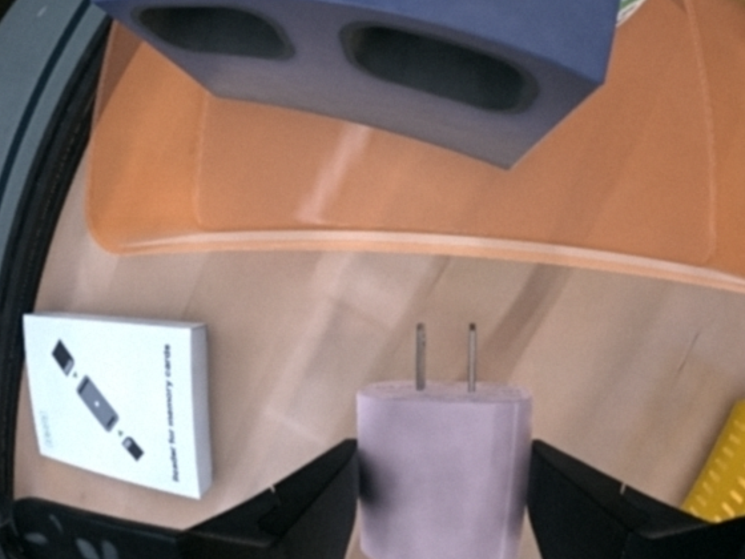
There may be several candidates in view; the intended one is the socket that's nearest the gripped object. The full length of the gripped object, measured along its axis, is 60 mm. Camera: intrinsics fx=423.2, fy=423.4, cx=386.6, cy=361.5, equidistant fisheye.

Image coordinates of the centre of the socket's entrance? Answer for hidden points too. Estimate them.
(437, 69)
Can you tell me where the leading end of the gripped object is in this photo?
(446, 322)
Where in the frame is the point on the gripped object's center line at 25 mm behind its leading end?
(445, 422)
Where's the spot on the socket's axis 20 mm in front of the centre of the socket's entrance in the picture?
(413, 137)
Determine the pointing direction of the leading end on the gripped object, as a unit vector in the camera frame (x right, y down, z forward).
[0.00, -1.00, -0.10]
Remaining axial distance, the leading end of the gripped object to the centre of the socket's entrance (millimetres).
61.0 mm
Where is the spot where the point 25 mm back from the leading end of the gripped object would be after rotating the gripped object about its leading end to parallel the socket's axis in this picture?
(414, 414)
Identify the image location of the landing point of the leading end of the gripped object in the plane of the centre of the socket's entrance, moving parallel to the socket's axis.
(518, 98)
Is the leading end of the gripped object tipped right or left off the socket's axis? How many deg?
18° left
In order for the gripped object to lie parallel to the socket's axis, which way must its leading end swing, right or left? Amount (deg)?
18° right
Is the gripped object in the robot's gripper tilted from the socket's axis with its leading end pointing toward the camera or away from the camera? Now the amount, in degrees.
7° away
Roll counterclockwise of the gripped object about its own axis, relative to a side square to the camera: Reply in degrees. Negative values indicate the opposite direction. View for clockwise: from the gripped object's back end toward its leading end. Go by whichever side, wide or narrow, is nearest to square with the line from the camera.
+6
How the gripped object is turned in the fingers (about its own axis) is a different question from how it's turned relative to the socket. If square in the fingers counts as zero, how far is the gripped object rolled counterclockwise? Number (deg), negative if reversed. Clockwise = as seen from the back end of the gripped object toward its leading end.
+10
